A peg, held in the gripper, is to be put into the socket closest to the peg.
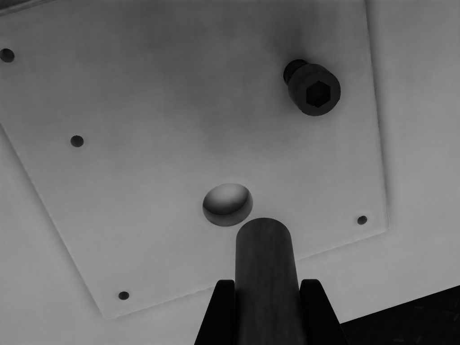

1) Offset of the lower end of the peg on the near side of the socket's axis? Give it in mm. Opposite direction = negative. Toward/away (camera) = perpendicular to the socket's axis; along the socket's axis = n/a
1
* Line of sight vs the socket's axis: 33 degrees

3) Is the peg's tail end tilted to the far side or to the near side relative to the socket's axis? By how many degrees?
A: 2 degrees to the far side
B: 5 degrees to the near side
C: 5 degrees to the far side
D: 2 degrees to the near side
B
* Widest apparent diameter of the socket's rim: 51 px
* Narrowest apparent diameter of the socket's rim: 43 px
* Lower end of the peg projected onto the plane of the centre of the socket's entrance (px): [245, 195]
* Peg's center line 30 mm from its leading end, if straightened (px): [292, 312]
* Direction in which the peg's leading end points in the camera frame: [0.02, -0.44, 0.90]
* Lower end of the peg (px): [263, 240]

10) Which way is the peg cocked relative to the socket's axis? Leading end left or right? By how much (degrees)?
Right, 10 degrees
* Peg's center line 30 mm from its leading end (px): [268, 311]
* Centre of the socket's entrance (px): [228, 205]
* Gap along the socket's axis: 26 mm
